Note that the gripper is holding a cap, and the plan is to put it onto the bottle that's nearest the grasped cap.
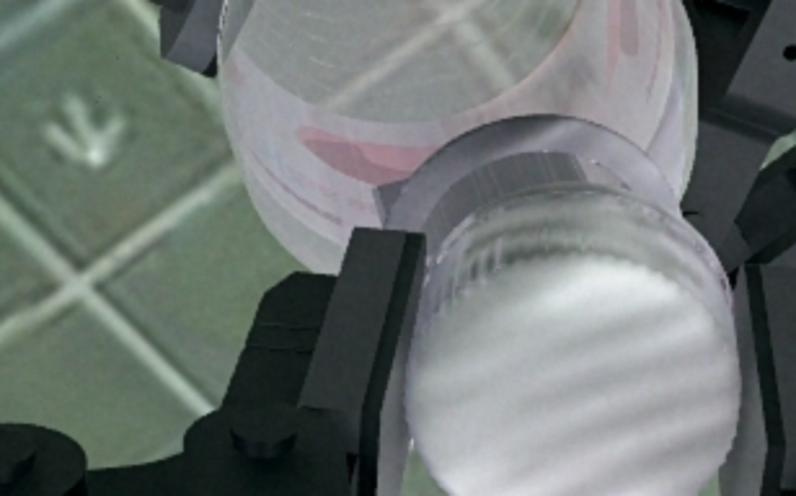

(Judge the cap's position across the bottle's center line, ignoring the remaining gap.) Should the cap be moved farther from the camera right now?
Yes
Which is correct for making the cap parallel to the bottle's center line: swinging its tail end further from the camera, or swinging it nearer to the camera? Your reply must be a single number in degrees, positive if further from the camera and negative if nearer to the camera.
4
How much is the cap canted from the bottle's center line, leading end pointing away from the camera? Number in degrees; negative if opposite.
4
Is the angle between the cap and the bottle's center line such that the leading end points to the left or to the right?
Right
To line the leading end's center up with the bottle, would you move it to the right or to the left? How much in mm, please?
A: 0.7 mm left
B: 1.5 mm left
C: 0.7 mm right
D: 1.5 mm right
B
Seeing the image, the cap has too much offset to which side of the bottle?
The right
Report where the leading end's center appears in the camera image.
(576, 325)
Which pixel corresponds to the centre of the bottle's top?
(535, 262)
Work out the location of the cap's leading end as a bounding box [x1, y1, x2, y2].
[416, 180, 735, 459]
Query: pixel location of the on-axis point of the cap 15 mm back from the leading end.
(573, 403)
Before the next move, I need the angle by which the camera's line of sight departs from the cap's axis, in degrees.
29°
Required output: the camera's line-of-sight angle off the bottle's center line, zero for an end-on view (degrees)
29°
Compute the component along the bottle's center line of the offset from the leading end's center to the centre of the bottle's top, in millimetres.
19.8 mm
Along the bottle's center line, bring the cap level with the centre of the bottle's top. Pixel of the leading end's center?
(540, 237)
